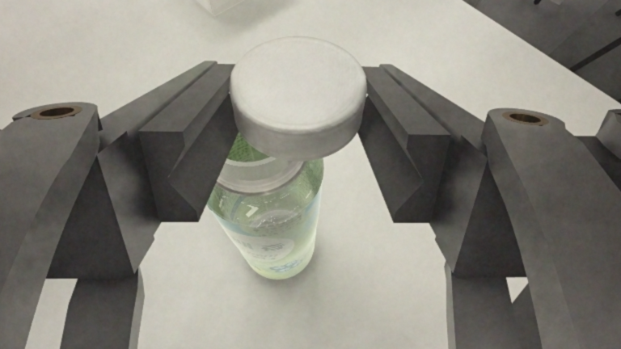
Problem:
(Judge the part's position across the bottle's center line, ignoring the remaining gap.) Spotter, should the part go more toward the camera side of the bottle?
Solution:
No
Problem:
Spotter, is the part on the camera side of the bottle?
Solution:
Yes
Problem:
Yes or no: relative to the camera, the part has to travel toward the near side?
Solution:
No
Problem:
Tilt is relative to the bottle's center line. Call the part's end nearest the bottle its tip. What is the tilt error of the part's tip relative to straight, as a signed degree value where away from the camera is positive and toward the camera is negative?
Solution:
-6°
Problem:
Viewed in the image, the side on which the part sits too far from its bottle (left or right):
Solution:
Right
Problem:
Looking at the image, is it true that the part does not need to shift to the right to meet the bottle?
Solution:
Yes
